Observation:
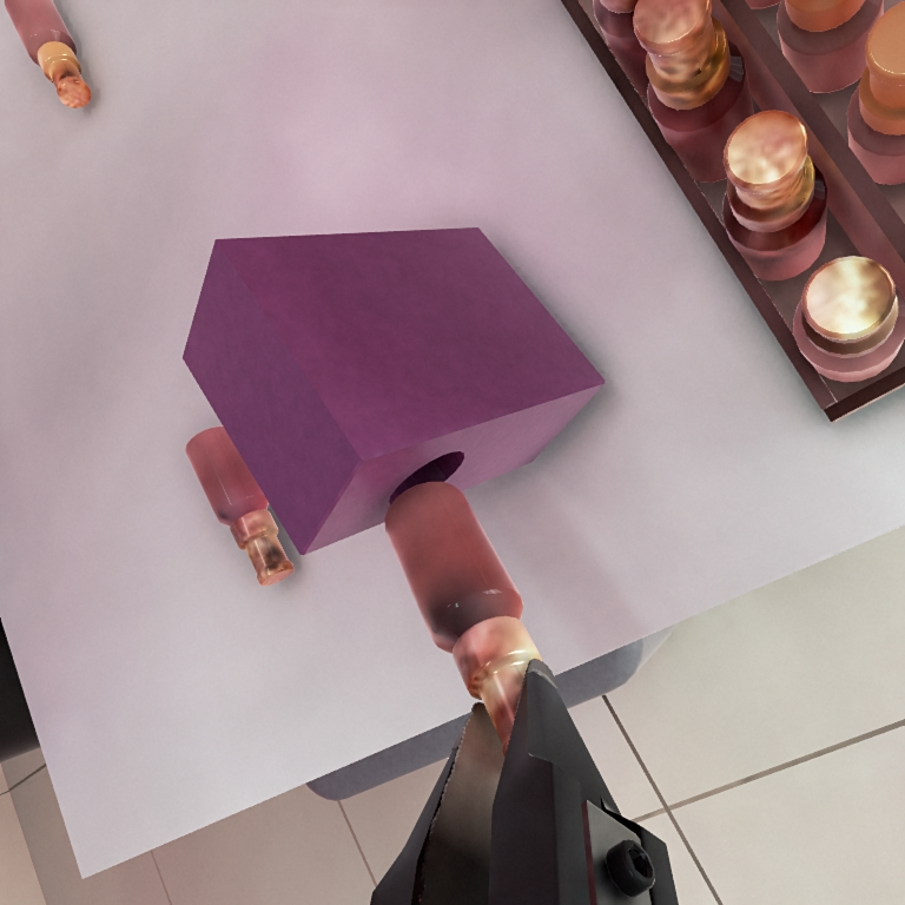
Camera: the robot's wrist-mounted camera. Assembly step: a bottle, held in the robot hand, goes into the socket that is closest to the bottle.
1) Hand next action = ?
Swing the bottle's tail end 6° to the right and 26° away from the viewer, pivoting on its leading end. Move the bottle 4.6 mm to the right. Then push it straight in.
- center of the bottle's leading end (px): (422,509)
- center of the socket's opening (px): (427,479)
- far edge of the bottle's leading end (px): (436,531)
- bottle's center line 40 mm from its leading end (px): (496,659)
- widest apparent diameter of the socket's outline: 89 px
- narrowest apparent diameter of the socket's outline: 25 px
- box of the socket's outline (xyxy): [389, 451, 464, 505]
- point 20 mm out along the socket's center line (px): (477,552)
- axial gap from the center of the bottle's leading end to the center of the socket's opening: 5.1 mm
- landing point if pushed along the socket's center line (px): (410,490)
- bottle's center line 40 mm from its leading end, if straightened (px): (528,665)
